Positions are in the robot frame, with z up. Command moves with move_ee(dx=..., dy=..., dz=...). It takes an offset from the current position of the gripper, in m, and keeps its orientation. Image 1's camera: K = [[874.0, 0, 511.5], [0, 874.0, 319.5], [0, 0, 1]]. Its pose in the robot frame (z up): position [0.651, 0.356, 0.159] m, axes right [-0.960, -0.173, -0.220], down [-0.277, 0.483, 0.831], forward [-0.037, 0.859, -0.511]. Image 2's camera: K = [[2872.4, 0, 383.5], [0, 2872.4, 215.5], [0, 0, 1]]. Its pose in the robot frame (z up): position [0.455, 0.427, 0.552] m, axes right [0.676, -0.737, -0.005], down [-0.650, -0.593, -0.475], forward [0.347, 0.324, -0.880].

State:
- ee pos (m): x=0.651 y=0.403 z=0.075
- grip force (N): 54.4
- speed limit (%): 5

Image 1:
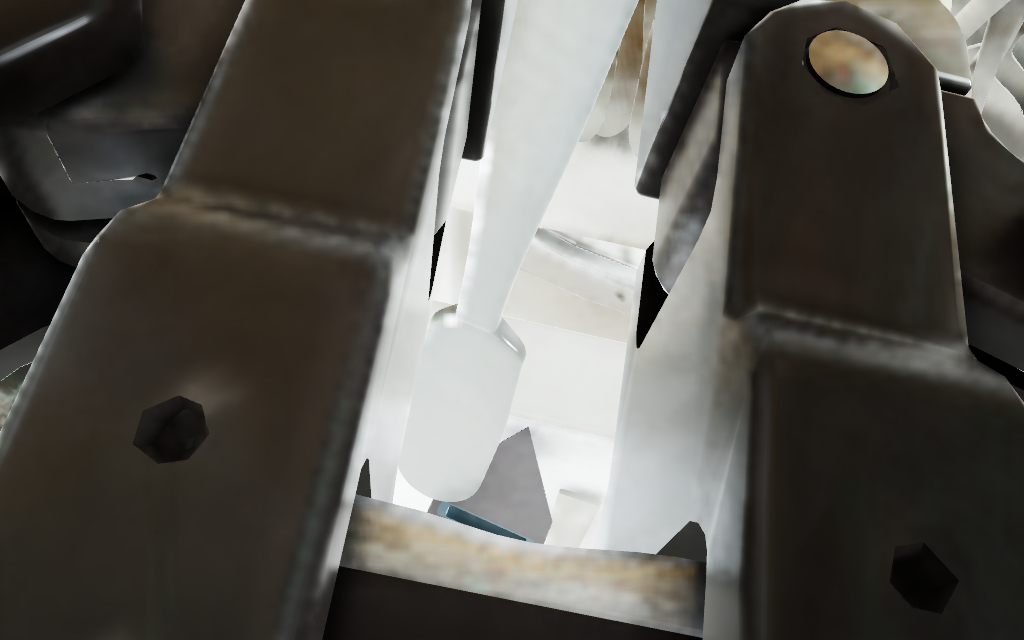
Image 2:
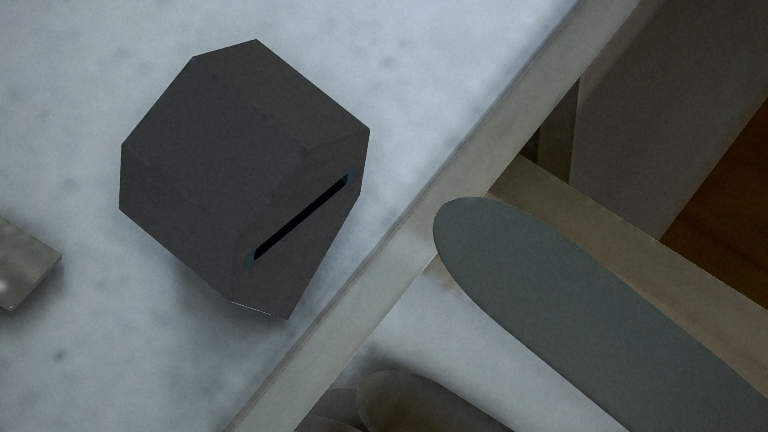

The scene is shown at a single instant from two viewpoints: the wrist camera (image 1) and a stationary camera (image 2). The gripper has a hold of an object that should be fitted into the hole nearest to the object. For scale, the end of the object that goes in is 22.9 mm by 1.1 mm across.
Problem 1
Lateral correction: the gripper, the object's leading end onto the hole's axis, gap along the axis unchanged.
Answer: move_ee(dx=-0.019, dy=0.000, dz=-0.001)
